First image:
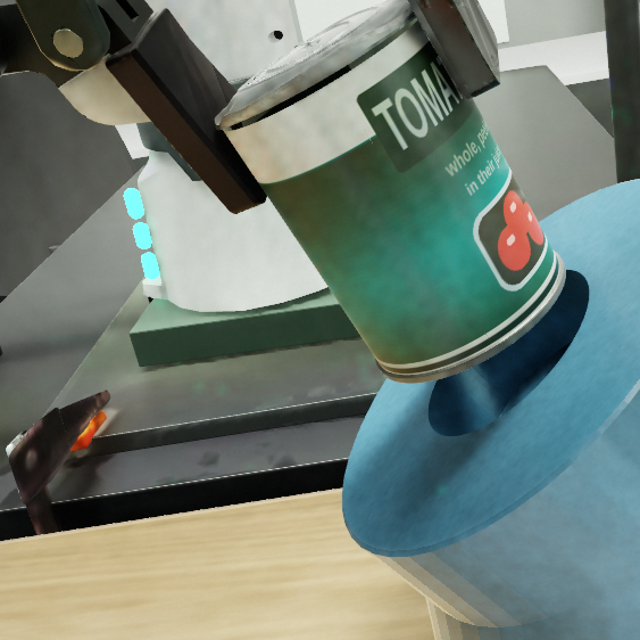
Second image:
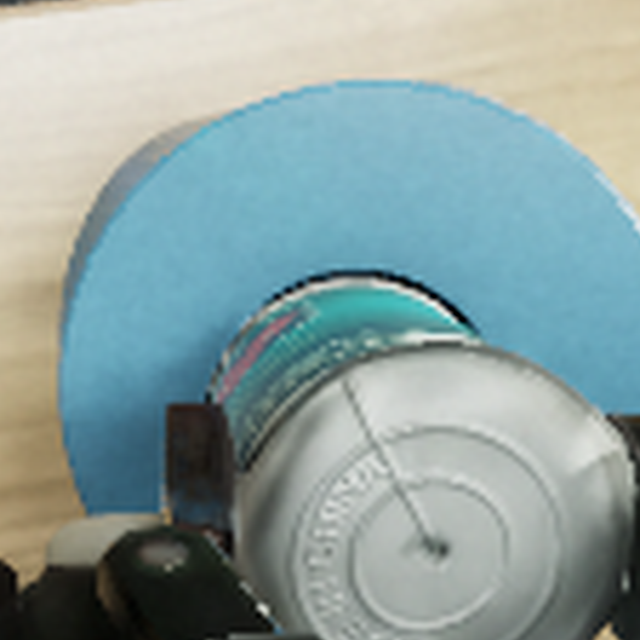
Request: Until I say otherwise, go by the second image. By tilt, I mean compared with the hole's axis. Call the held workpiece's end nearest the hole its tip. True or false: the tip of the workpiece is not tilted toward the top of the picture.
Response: True
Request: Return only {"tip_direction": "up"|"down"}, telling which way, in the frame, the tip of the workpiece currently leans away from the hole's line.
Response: {"tip_direction": "down"}
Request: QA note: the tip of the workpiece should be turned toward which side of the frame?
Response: Right
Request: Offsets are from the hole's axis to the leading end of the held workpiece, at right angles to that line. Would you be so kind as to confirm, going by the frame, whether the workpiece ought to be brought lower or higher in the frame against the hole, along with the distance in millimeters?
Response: Lower, 1 mm
